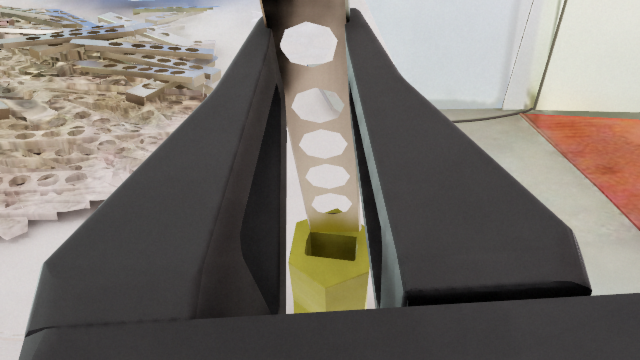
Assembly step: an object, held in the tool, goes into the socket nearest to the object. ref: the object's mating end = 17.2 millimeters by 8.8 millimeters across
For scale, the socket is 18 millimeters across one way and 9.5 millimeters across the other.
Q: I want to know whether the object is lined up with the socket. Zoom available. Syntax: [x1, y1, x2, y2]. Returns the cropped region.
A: [280, 90, 470, 280]
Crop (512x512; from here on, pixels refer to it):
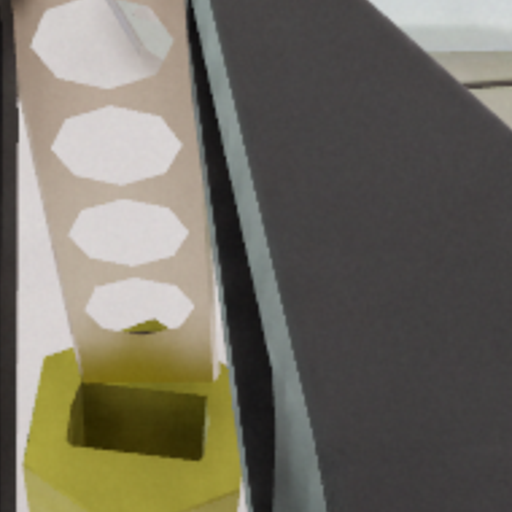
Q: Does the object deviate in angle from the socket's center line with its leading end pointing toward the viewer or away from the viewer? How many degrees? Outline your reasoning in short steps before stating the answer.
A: Leading end at (150, 358)
50 mm back along its center line: (117, 97)
If it were straight, that would be at (153, 93)
The difference has a component of 3.1 px toward the viewer
At about 7.8 px/mm, that's 3.1 / 7.8 = 0.4 mm
Its back end leans asin(0.4 / 50) = 0° that way
So: 0°
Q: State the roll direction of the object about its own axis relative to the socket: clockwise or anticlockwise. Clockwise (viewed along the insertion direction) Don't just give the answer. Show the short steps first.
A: Across its leading end, its midline runs from (81, 359) to (219, 357)
Matched to the socket, that would run from (82, 353) to (218, 363)
So it's rolled about 6° anticlockwise
So: Anticlockwise
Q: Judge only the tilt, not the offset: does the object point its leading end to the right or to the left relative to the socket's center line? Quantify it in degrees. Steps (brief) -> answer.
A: Leading end at (150, 358)
50 mm back along its center line: (117, 97)
If it were straight, that would be at (153, 93)
The difference has a component of 36.3 px to the left
At about 10.29 px/mm, that's 36.3 / 10.29 = 3.5 mm
Its back end leans asin(3.5 / 50) = 4° that way, so its leading end points to the right
So: Right, 4°
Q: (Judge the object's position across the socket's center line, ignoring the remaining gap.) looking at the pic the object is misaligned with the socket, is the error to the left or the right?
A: to the right
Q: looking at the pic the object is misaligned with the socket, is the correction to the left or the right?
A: to the left
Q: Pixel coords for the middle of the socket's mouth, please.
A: (138, 420)
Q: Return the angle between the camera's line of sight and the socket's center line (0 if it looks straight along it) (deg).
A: 29°
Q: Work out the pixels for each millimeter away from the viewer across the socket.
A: 6.9
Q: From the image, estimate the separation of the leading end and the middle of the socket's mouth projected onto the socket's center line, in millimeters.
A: 9.7 mm
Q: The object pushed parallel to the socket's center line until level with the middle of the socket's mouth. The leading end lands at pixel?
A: (149, 397)
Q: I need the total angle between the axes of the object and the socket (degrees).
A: 4°
